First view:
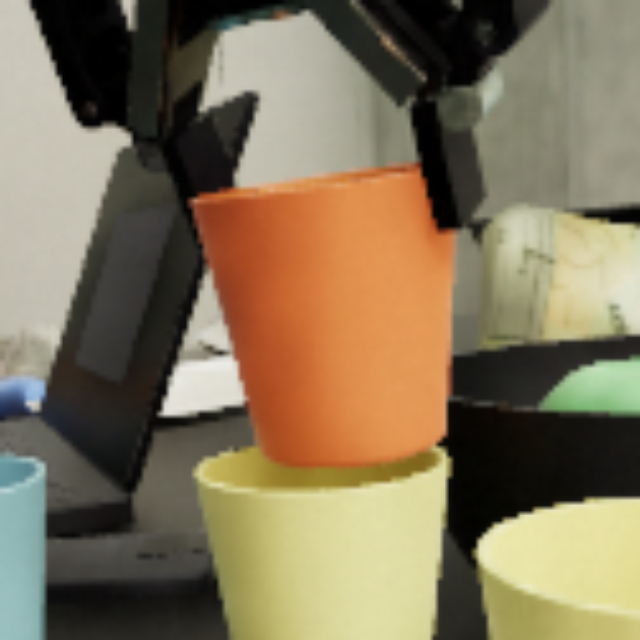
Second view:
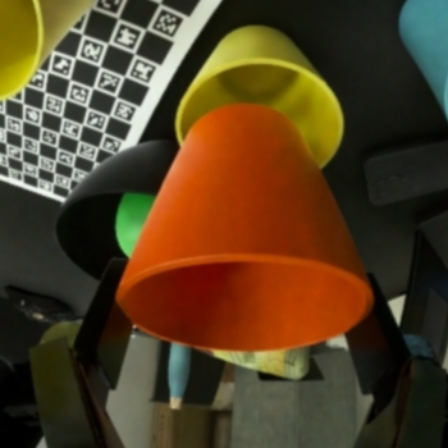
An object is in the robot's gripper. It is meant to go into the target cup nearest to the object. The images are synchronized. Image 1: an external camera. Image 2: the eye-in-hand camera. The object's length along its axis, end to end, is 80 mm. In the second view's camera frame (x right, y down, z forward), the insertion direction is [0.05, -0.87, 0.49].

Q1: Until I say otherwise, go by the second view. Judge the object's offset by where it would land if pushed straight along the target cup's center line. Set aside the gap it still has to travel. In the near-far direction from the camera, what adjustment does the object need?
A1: Move it nearer the camera.
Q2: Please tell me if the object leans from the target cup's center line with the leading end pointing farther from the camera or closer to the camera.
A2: Farther
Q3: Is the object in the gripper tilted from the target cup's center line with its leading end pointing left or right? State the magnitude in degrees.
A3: Left, 1 degree
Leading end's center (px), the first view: [352, 443]
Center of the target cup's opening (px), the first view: [320, 462]
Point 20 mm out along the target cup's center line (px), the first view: [316, 398]
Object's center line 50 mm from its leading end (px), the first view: [333, 283]
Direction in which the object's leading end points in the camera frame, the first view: [0.14, 0.95, 0.26]
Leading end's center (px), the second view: [244, 155]
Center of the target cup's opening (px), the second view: [260, 135]
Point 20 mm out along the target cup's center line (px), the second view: [261, 165]
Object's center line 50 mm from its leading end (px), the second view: [245, 242]
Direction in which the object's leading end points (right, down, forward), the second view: [0.03, -0.82, 0.57]
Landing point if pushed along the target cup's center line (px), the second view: [245, 149]
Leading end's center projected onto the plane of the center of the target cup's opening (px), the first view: [353, 456]
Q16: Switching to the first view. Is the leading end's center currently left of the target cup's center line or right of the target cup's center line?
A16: Right
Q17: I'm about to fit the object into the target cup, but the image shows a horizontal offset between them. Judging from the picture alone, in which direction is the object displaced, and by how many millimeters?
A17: Right, 10.2 mm.
